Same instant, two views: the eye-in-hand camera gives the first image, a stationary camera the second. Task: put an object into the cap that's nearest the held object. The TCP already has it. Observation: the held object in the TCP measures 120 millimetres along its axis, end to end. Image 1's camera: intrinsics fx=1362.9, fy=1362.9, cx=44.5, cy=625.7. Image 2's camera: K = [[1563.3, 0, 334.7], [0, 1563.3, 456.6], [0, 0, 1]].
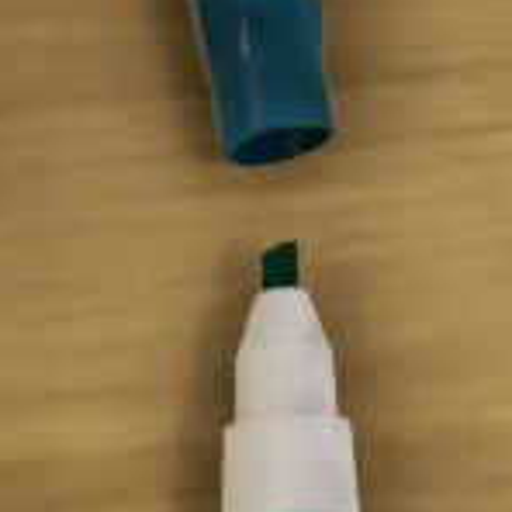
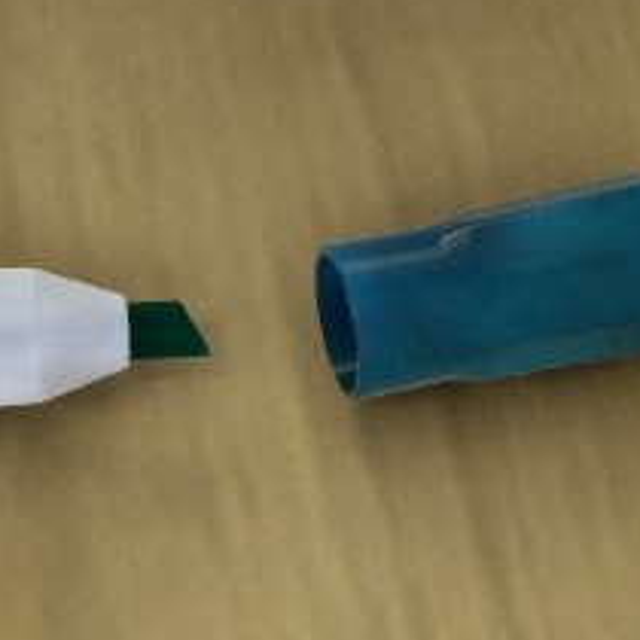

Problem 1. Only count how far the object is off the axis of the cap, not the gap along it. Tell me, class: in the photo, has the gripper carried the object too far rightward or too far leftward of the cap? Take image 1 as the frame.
It has carried it too far leftward.

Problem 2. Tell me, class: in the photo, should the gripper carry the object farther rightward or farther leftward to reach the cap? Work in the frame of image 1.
It should carry it farther rightward.

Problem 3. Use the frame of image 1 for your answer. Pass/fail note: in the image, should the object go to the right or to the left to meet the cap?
To the right

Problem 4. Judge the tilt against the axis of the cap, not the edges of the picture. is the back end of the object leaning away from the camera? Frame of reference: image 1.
no

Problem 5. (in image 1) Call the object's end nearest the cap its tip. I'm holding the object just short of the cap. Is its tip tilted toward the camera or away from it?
Away from the camera.

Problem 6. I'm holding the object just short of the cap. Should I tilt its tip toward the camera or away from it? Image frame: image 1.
Toward the camera.

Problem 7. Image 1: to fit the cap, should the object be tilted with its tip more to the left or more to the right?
left

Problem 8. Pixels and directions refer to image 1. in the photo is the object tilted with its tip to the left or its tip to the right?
right

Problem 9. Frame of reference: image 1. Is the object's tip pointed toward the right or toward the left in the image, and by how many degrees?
Toward the right, 7°
